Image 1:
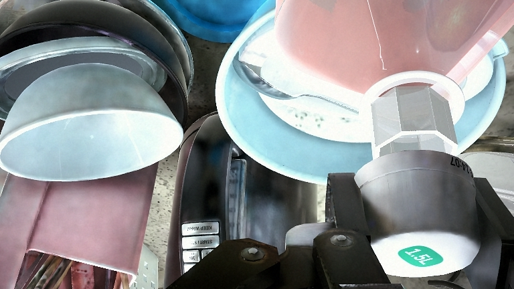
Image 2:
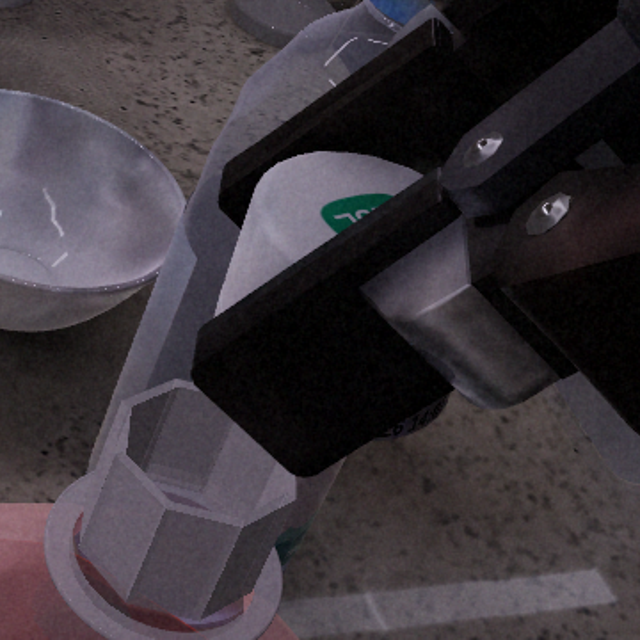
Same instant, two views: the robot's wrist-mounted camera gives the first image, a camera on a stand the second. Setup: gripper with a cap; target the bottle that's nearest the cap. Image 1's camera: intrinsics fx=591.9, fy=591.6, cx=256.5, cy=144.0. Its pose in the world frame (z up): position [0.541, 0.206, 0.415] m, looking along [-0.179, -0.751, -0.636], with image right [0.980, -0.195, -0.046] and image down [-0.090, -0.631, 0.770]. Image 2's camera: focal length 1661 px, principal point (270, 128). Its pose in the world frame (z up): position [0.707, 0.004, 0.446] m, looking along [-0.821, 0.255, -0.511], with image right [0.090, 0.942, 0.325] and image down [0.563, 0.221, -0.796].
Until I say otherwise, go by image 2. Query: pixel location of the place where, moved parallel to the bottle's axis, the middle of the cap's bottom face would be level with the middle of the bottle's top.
(287, 448)
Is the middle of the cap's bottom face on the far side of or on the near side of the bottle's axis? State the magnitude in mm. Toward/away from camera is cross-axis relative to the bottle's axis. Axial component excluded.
Far side, 6.8 mm
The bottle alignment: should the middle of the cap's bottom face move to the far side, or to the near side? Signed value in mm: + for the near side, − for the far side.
6.8
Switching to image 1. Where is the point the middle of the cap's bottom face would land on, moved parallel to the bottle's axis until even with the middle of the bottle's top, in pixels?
(404, 133)
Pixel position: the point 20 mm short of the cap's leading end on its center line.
(419, 249)
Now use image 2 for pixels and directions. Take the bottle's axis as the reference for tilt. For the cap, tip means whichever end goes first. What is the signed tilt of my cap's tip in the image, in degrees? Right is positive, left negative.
6°
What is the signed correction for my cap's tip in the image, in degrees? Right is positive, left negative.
-6°
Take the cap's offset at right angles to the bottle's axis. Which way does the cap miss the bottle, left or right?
right
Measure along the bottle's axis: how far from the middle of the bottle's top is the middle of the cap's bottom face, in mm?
16.8 mm
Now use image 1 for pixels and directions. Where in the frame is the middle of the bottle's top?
(414, 156)
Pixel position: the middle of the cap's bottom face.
(411, 180)
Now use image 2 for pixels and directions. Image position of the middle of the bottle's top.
(207, 449)
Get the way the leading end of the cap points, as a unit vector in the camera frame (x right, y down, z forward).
[-0.23, 0.83, 0.52]
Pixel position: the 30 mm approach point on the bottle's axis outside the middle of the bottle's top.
(284, 273)
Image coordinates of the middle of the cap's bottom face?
(331, 356)
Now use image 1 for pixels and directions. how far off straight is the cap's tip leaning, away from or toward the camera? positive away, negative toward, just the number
-6°
